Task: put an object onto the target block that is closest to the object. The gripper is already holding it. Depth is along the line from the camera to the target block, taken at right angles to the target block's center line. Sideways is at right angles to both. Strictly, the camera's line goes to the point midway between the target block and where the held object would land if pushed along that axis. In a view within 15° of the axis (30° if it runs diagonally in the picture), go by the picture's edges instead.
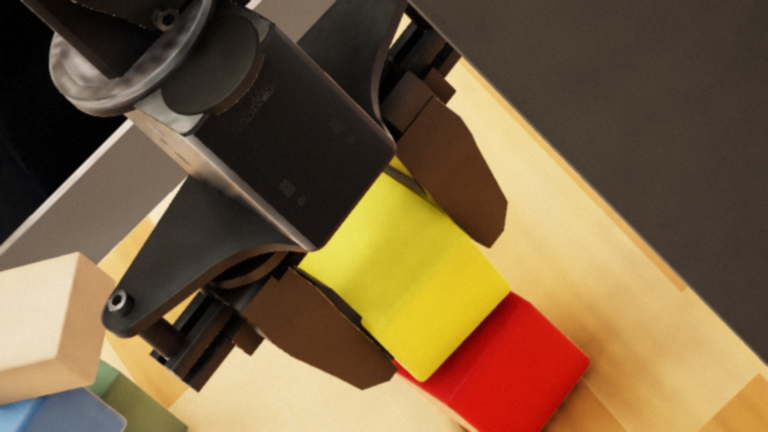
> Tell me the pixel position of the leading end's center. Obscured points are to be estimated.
[428, 301]

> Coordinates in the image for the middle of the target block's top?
[450, 329]

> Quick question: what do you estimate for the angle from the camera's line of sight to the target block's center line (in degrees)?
47

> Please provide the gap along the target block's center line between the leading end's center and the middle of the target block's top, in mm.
6.1

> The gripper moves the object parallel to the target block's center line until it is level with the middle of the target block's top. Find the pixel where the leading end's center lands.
[442, 314]

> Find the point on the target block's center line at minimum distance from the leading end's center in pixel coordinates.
[436, 315]

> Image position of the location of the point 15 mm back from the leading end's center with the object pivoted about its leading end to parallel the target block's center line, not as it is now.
[391, 267]

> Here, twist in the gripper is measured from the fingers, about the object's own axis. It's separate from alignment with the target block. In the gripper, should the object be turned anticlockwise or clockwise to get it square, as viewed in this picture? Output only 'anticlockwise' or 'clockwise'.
anticlockwise

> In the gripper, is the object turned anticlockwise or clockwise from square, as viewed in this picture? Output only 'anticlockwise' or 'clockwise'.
clockwise

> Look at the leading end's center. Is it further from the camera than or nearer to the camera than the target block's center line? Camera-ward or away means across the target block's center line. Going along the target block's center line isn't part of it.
Further

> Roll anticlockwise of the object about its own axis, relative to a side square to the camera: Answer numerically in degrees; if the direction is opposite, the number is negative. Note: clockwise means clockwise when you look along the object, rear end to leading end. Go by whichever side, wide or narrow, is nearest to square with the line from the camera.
5

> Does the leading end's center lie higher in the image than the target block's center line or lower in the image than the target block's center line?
Higher

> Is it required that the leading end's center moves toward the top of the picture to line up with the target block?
No

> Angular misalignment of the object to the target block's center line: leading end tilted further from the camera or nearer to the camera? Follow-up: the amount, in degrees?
15° further

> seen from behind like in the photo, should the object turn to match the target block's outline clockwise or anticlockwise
anticlockwise

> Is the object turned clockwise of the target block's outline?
Yes.
